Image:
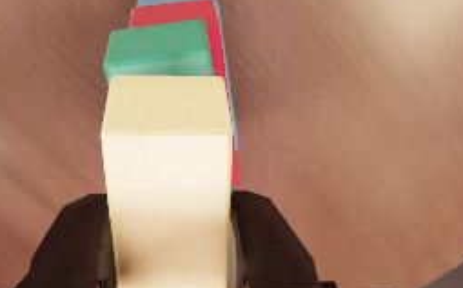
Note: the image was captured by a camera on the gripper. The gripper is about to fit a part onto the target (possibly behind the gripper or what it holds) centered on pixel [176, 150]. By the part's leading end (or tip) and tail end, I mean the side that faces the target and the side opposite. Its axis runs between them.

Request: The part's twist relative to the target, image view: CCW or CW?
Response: CW
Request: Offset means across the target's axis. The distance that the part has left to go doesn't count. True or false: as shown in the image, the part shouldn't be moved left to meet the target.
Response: True
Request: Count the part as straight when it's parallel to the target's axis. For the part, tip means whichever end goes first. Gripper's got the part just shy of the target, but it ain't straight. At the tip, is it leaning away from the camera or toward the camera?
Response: Toward
